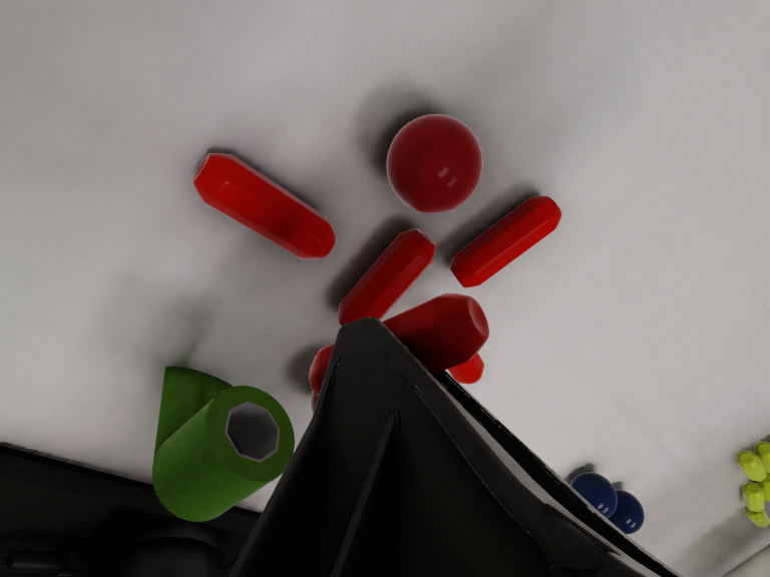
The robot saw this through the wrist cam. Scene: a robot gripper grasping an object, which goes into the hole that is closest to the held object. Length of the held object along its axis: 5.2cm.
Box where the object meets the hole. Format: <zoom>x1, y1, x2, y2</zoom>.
<zoom>60, 60, 490, 490</zoom>
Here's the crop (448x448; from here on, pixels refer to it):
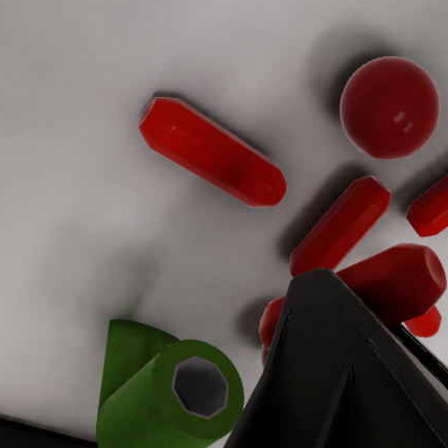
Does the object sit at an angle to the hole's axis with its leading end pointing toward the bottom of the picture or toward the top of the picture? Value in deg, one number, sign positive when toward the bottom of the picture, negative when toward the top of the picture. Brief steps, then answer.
Leading end at [272, 334]
50 mm back along its center line: [428, 271]
If it were straight, that would be at [406, 232]
The difference has a component of 44.0 px toward the bottom of the picture
At about 4.32 px/mm, that's 44.0 / 4.32 = 10.2 mm
Its back end leans asin(10.2 / 50) = 12° that way, so its leading end points toward the top of the picture
So: -12
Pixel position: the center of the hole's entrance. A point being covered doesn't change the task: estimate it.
[201, 386]
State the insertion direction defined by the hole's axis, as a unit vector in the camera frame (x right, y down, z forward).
[-0.69, 0.57, 0.45]
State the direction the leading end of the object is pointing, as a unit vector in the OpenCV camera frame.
[-0.79, 0.39, 0.48]
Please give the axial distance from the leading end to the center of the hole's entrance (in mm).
35.0 mm
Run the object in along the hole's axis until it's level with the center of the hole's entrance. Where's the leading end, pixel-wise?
[203, 387]
